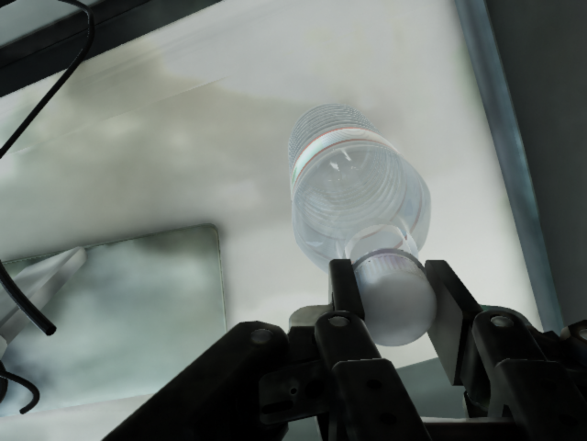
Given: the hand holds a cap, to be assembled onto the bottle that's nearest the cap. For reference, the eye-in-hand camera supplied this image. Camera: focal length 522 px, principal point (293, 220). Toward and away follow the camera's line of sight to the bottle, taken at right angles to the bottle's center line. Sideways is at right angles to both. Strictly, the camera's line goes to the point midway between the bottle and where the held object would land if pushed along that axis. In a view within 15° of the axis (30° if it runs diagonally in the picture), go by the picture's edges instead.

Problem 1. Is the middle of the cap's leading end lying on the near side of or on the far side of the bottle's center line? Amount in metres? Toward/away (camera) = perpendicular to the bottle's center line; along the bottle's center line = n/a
0.001 m to the far side
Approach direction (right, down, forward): [-0.03, -0.35, 0.94]
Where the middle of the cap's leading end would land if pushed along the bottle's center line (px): (376, 265)
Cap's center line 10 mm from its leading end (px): (391, 300)
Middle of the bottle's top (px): (380, 260)
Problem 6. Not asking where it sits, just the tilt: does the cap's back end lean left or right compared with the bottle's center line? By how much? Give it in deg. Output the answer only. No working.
0.3° left
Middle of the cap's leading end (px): (385, 286)
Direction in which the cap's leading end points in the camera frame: [-0.01, -0.32, 0.95]
